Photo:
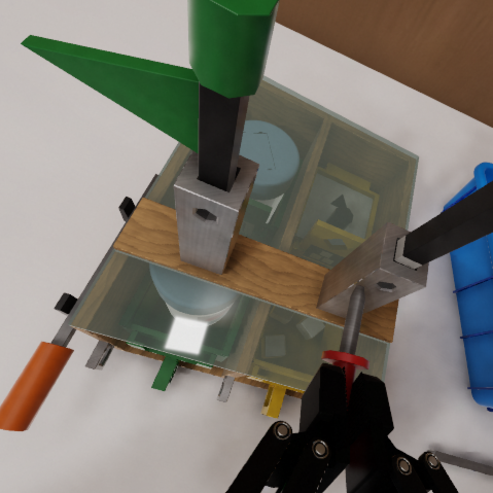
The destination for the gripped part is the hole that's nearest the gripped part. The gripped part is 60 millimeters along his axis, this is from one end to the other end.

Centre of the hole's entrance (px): (386, 286)
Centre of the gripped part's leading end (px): (360, 286)
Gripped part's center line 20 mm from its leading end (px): (350, 336)
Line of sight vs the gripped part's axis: 71°
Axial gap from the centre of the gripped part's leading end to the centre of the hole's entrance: 1.4 mm
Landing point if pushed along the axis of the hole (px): (360, 283)
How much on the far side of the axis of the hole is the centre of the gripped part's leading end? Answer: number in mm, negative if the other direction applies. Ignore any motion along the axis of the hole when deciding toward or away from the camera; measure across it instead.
1.4
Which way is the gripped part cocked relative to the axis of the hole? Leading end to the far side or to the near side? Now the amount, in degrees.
Near side, 3°
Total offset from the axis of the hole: 10.0 mm
